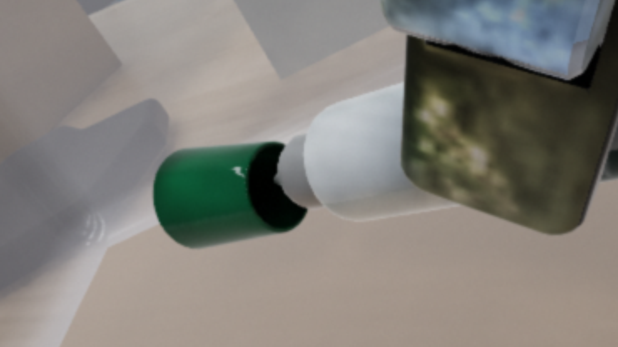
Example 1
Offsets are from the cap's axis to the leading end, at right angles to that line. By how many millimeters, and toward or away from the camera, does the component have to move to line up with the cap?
1.9 mm away from the camera.
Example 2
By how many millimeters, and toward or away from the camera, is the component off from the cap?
1.9 mm toward the camera.
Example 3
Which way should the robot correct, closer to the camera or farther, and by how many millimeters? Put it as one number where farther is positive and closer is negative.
+1.9 mm
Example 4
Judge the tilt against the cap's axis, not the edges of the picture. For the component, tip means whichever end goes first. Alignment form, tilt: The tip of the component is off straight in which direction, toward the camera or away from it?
The tip is off straight by 2.7° away from the camera.
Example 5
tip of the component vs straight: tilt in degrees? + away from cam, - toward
+2.7°
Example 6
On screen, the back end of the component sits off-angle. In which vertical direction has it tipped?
Up
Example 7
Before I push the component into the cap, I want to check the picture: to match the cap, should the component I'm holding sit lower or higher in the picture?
lower
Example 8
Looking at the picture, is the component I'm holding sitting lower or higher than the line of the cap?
higher
